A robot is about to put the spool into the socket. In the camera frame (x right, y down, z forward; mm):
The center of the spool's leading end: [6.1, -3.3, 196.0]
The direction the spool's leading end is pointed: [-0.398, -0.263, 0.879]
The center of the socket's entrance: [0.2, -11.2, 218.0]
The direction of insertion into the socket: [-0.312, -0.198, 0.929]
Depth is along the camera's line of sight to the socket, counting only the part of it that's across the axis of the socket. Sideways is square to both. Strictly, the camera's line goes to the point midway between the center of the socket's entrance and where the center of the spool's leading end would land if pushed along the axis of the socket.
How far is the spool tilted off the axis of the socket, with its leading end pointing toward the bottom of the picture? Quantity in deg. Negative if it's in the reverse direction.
-1

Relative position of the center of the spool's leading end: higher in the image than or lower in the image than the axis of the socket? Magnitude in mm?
Lower, 3.5 mm

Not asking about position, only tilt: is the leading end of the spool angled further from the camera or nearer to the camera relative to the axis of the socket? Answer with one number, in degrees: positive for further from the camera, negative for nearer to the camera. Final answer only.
-7
